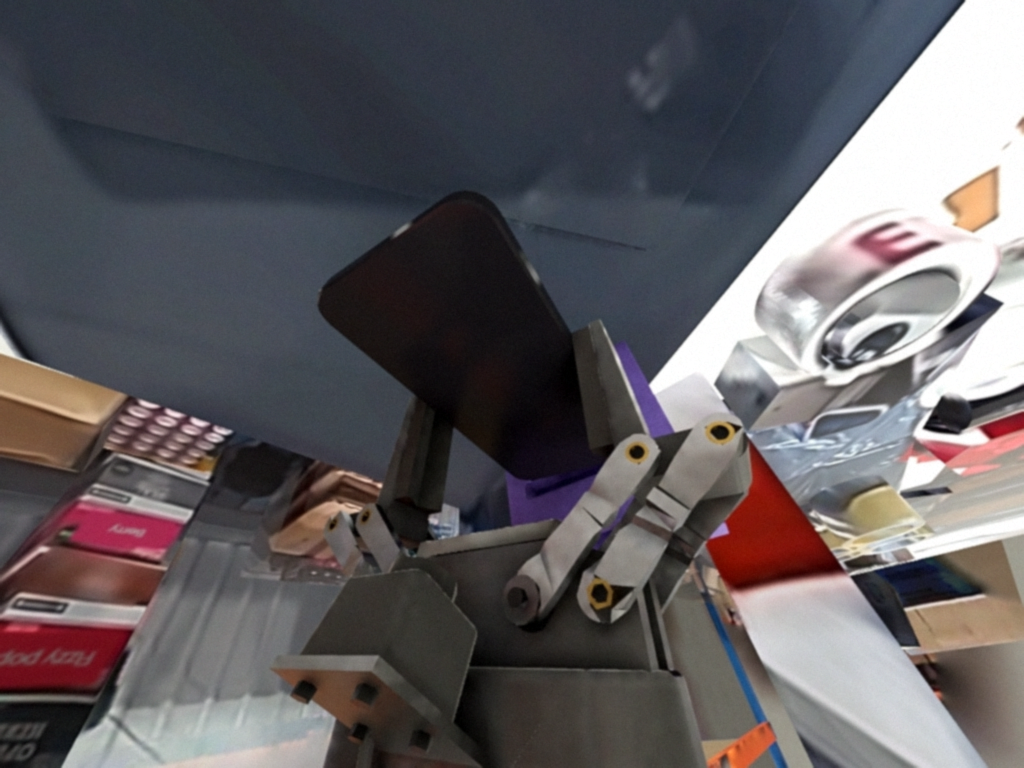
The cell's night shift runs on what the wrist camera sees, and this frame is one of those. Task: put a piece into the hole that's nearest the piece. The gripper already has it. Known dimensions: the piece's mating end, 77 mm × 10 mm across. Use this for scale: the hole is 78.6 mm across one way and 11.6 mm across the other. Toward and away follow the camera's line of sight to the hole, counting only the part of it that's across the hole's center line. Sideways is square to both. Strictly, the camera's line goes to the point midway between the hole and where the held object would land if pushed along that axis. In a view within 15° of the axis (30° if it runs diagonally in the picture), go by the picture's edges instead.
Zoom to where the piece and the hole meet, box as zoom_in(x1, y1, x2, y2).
zoom_in(330, 130, 750, 550)
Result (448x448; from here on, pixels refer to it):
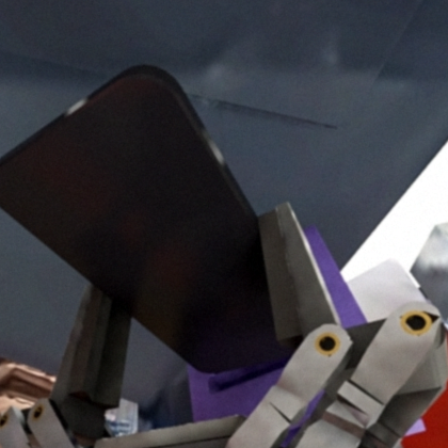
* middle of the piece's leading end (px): [260, 356]
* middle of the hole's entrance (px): [264, 364]
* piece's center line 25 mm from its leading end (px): [242, 336]
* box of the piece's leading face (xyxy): [212, 336, 317, 375]
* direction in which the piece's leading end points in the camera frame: [0.51, 0.60, 0.62]
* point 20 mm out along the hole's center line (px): [251, 351]
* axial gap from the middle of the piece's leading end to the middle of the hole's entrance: 8.8 mm
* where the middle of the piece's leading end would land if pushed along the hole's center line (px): [266, 362]
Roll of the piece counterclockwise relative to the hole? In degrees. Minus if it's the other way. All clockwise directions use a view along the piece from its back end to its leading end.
-8
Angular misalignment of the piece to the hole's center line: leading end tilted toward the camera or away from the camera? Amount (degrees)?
toward, 3 degrees
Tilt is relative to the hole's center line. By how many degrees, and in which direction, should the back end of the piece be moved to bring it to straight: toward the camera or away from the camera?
3°, toward the camera
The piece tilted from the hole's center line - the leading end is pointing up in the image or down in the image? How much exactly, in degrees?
down, 3 degrees
